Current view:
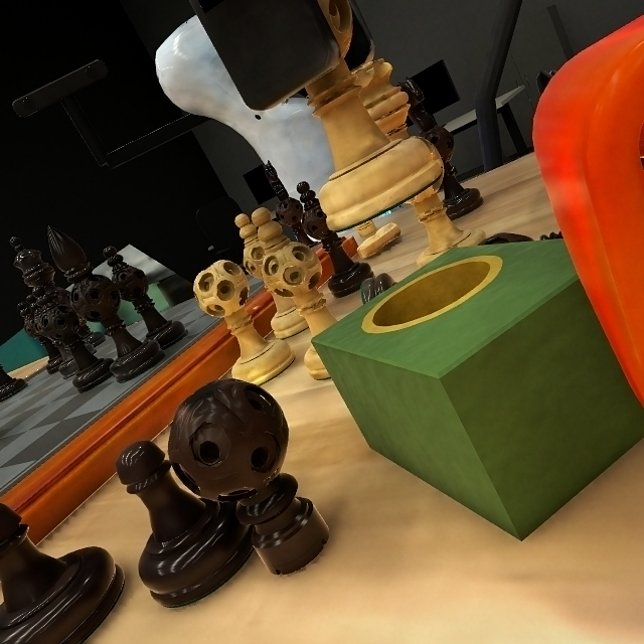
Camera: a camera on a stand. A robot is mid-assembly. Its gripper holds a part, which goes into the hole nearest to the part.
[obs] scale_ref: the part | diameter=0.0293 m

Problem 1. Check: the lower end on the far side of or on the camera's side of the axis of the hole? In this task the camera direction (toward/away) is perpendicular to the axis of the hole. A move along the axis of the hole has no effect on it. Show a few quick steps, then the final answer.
Lower end at [386, 203], hole at [429, 292]
Gap along the axis ≈ 23.1 mm
Pushed straight in, it lands at [427, 288]
Its miss has a component of 4.3 px away from the camera
Scale that way ≈ 1.13 px/mm
Offset = 4.3 / 1.13 = 3.8 mm
So: far side
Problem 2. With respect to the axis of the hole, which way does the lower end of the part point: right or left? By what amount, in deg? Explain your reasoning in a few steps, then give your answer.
Lower end at [386, 203]
30 mm back along its center line: [326, 83]
If it were straight, that would be at [326, 82]
The difference has a component of 0.6 px left
At about 4.57 px/mm, that's 0.6 / 4.57 = 0.1 mm
Its rear end leans asin(0.1 / 30) = 0° that way
So: 0°
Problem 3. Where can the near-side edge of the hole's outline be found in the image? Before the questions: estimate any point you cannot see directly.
[438, 310]
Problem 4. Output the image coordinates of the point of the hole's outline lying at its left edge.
[372, 320]
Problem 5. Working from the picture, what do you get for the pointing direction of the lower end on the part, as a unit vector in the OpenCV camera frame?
[0.47, 0.85, 0.23]
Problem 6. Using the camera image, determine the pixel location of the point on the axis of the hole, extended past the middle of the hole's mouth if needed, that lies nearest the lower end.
[386, 205]
